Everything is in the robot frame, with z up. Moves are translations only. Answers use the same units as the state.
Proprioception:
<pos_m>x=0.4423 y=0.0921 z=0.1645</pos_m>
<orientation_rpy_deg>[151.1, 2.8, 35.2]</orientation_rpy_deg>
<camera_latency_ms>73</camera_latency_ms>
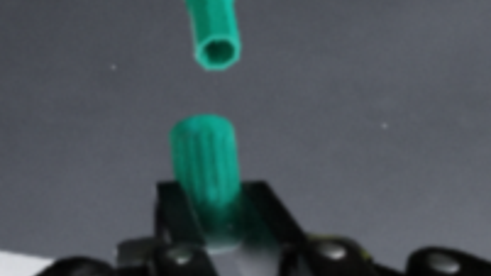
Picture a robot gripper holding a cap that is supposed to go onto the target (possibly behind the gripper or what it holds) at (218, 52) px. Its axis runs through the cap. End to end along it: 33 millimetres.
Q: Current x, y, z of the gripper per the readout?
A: x=0.4423 y=0.0921 z=0.1645
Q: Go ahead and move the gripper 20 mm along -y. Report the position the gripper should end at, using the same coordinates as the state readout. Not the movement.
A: x=0.4423 y=0.0721 z=0.1645
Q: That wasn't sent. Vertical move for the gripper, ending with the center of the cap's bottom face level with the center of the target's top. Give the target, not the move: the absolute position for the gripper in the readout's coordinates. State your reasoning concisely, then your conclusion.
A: Now at x=0.4423 y=0.0921 z=0.1645
Move by x=0.0000 y=0.0000 z=-0.0260
x: 0.4423 + 0.0000 = 0.4423
y: 0.0921 + 0.0000 = 0.0921
z: 0.1645 - 0.0260 = 0.1385
Answer: x=0.4423 y=0.0921 z=0.1385
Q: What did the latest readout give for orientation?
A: [151.1, 2.8, 35.2]
